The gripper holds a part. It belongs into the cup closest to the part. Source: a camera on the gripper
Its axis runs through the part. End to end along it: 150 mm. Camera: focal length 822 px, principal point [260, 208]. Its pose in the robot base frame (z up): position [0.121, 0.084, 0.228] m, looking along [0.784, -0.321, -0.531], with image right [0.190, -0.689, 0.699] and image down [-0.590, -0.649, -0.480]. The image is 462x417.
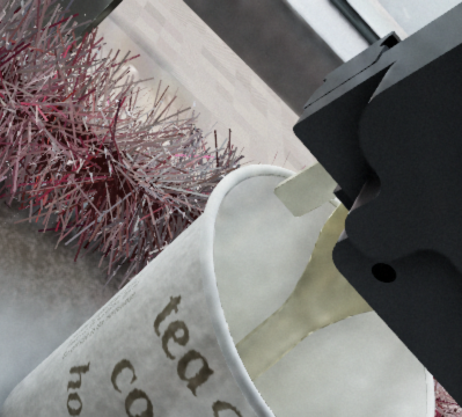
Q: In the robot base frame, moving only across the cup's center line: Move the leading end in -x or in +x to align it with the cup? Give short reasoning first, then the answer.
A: Move down in the image ≈ 29.3 mm, along [-0.47, -0.89, 0.00]
Move away from the camera ≈ 4.6 mm, along [0.89, -0.47, 0.00]
x: 29.3 × -0.47 + 4.6 × 0.89 = -9.7 mm
Answer: -x

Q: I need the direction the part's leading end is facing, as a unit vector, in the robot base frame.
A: [0.20, -0.02, -0.98]

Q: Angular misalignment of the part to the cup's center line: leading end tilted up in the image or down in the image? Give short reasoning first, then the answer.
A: Leading end at [286, 201]
10 mm back along its center line: [313, 186]
If it were straight, that would be at [316, 181]
The difference has a component of 3.2 px down in the image
At about 4.11 px/mm, that's 3.2 / 4.11 = 0.8 mm
Its rear end leans asin(0.8 / 10) = 5° that way, so its leading end points up in the image
Answer: up

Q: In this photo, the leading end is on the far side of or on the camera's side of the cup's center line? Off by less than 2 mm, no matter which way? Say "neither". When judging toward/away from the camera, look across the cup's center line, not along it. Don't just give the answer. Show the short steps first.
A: Leading end at [286, 201], cup at [328, 311]
Gap along the axis ≈ 9.4 mm
Pushed straight in, it lands at [260, 219]
Its miss has a component of 9.6 px towards the camera
Scale that way ≈ 2.08 px/mm
Offset = 9.6 / 2.08 = 4.6 mm
Answer: camera's side

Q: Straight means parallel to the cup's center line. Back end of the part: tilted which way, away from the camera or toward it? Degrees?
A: Toward the camera, 11°

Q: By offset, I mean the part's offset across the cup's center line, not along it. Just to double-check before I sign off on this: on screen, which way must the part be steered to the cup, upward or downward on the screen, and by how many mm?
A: Downward, 29.3 mm

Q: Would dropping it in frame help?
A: Yes

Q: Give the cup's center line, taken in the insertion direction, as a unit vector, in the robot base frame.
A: [0.00, 0.00, -1.00]

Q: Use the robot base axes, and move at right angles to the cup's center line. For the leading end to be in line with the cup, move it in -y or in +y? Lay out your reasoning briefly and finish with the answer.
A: Move down in the image ≈ 29.3 mm, along [-0.47, -0.89, 0.00]
Move away from the camera ≈ 4.6 mm, along [0.89, -0.47, 0.00]
y: 29.3 × -0.89 + 4.6 × -0.47 = -28.2 mm
Answer: -y
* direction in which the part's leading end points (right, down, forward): [-0.64, 0.36, 0.68]
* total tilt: 12 degrees
